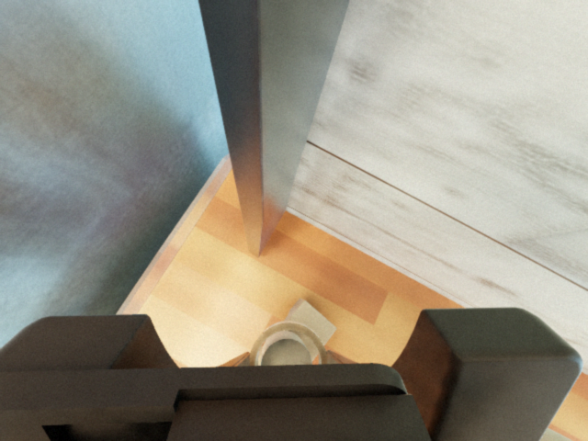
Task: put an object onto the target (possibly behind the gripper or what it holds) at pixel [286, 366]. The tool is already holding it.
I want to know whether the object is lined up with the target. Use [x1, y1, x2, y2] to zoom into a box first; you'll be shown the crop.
[220, 270, 370, 420]
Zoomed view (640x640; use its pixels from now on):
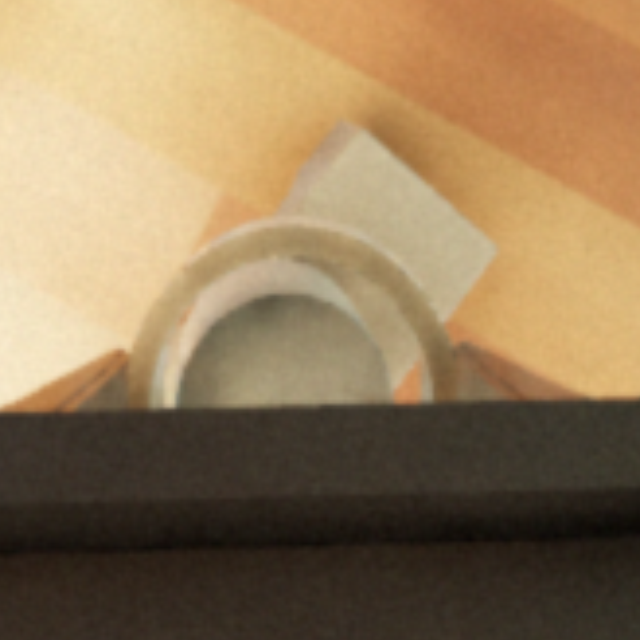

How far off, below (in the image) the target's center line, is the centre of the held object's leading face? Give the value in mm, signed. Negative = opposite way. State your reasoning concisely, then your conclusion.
Leading end at (292, 380), target at (285, 411)
Gap along the axis ≈ 3.4 mm
Pushed straight on, it lands at (290, 374)
Its miss has a component of 37.0 px up in the image
Scale that way ≈ 8.32 px/mm
Offset = 37.0 / 8.32 = 4.4 mm
Answer: -4.4

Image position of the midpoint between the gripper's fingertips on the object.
(285, 377)

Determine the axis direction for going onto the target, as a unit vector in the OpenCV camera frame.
[-0.09, 0.21, 0.97]

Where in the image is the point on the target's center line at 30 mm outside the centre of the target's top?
(305, 492)

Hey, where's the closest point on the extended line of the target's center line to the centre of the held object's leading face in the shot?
(287, 418)

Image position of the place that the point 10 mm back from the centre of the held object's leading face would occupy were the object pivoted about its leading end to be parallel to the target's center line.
(298, 402)

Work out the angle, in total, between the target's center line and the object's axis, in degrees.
5
